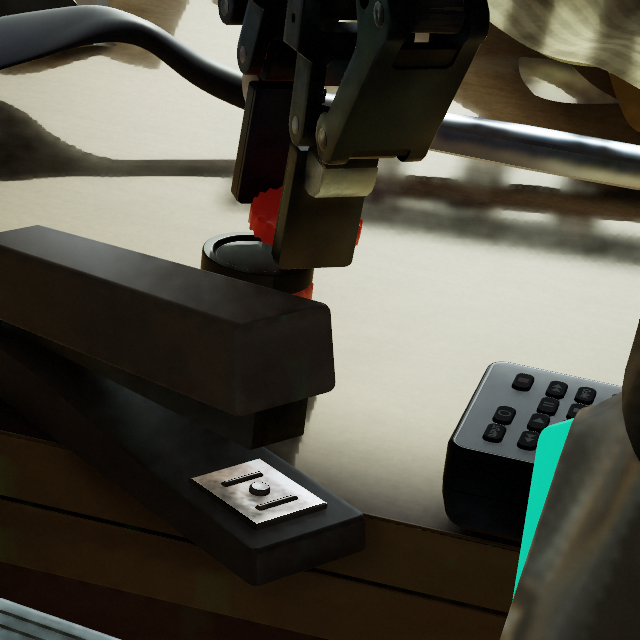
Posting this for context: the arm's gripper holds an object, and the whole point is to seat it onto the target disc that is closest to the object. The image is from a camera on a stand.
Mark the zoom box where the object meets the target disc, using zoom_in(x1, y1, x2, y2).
zoom_in(70, 60, 440, 430)
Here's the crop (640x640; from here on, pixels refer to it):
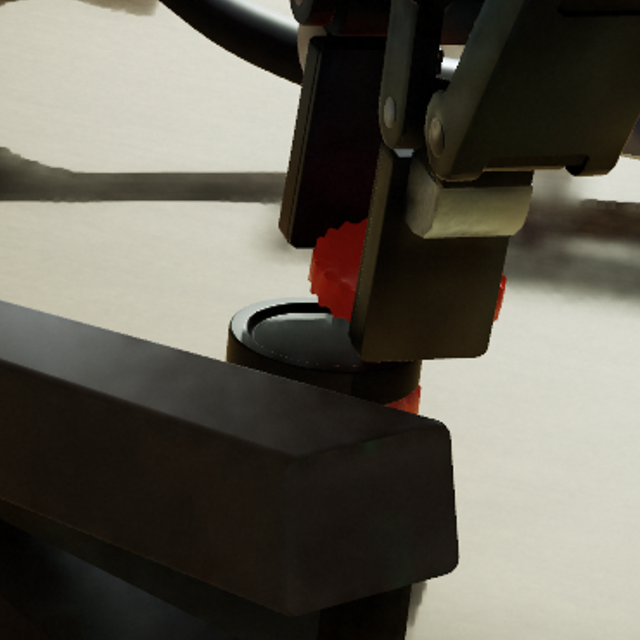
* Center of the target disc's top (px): [326, 333]
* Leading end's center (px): [404, 296]
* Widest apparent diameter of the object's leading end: 195 px
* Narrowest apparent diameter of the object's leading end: 91 px
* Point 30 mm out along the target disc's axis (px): [345, 160]
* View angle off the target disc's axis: 67.8°
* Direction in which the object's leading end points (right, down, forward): [-0.15, 0.85, 0.50]
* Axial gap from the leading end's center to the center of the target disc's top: 5.7 mm
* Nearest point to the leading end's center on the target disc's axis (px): [330, 300]
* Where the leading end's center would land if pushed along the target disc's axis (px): [400, 329]

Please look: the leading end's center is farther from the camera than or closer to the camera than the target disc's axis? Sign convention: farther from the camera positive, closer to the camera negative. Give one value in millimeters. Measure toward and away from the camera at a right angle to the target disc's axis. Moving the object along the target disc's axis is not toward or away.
5.5

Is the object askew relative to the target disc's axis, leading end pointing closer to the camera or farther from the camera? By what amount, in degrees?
6.2° farther

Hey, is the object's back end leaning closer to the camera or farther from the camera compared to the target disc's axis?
Closer

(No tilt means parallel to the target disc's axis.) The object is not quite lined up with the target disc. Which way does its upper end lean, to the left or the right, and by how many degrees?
To the right, 2.7°
